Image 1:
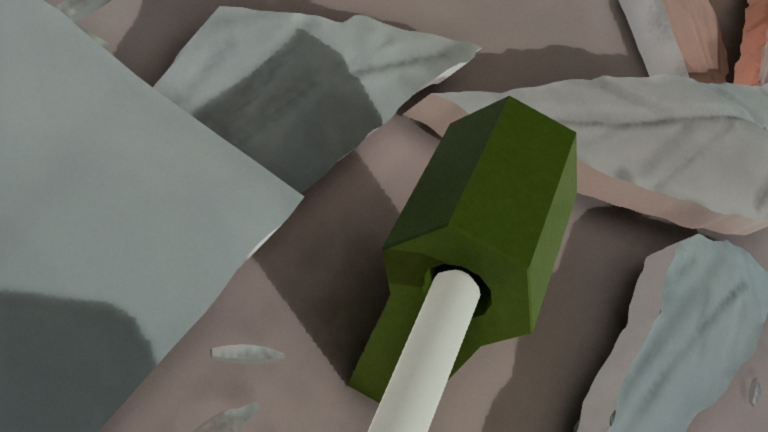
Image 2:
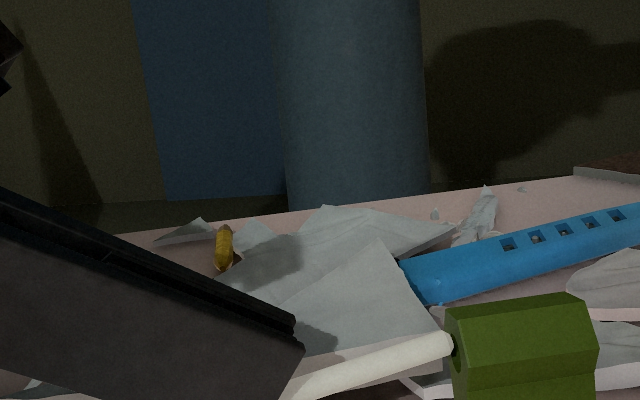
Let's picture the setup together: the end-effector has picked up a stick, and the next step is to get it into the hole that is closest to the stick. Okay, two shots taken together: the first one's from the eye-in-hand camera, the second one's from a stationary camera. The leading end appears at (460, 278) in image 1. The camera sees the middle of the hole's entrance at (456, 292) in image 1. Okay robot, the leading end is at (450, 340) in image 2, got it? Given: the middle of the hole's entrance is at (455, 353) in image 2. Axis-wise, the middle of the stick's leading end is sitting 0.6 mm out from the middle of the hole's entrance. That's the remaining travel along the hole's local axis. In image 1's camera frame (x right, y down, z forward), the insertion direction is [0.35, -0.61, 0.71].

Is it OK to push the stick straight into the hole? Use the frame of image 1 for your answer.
No. Swing the stick's rear end 9 degrees toward the viewer, pivoting on its leading end. Shift the stick 3.5 mm away from the viewer. Then slide it straight in.
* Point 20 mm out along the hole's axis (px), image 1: (411, 395)
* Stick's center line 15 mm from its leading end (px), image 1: (425, 365)
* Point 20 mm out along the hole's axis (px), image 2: (382, 364)
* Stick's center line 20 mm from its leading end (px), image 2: (381, 363)
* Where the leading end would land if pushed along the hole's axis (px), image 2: (453, 340)
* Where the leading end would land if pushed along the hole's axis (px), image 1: (461, 276)
